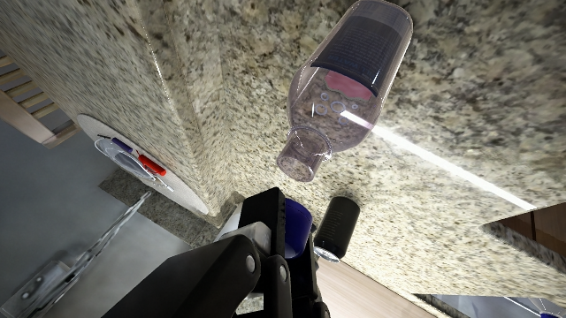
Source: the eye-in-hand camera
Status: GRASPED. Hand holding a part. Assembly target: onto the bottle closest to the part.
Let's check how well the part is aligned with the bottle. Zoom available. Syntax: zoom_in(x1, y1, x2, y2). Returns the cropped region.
zoom_in(230, 140, 360, 270)
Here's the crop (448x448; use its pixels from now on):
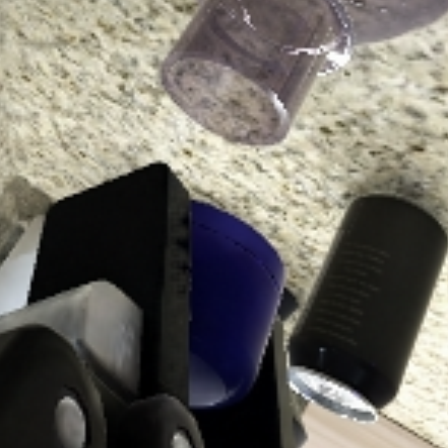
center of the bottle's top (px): (222, 101)
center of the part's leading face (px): (194, 253)
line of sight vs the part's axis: 60°
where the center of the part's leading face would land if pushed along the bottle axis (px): (260, 132)
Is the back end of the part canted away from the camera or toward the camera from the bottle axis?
toward
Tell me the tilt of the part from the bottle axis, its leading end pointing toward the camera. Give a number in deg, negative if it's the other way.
-12
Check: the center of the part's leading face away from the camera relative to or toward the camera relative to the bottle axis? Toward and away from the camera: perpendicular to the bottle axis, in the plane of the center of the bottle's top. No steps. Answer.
away
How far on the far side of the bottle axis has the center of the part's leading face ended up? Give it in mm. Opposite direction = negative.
3
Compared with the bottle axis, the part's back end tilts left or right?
right
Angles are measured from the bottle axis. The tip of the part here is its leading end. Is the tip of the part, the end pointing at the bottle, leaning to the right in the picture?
No
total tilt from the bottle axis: 14°
